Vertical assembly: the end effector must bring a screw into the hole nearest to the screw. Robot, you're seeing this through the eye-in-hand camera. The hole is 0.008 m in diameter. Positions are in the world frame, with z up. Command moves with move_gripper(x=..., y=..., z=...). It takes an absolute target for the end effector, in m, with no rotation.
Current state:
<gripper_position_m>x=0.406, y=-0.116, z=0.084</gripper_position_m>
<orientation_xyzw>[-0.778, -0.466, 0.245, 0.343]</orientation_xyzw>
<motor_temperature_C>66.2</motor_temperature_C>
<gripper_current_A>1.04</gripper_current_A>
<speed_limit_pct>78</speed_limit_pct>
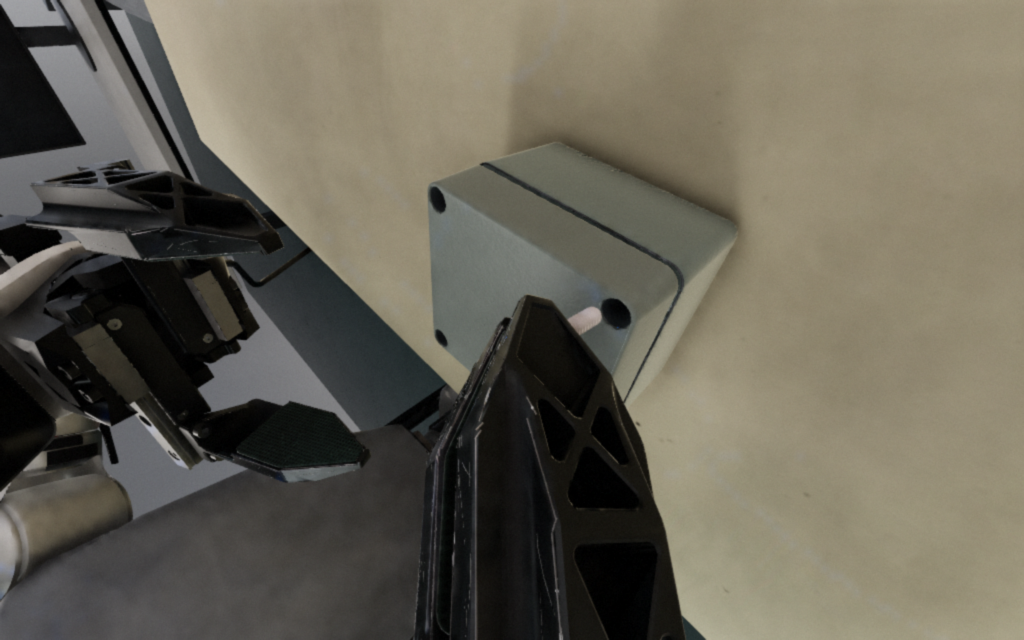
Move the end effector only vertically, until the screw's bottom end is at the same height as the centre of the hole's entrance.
move_gripper(x=0.406, y=-0.116, z=0.075)
